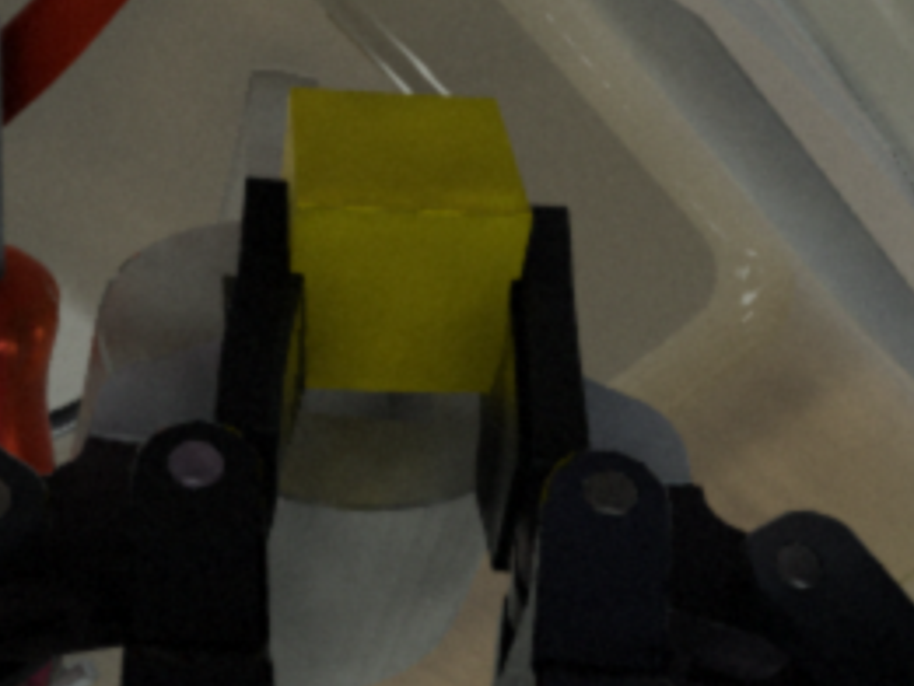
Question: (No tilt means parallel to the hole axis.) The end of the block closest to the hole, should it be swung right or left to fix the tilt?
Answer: It should be swung left.
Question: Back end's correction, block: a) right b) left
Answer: a
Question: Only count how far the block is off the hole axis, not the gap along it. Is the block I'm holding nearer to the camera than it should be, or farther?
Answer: It's nearer than it should be.
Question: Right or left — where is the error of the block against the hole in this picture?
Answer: Right
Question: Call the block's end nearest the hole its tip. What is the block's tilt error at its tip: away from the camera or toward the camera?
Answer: The tip is off by 2° away from the camera.
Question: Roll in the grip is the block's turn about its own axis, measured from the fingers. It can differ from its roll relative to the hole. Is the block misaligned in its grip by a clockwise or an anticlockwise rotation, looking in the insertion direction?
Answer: Anticlockwise
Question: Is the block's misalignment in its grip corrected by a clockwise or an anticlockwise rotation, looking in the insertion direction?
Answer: Clockwise
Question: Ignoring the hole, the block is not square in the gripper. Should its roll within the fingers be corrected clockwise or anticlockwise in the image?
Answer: Clockwise
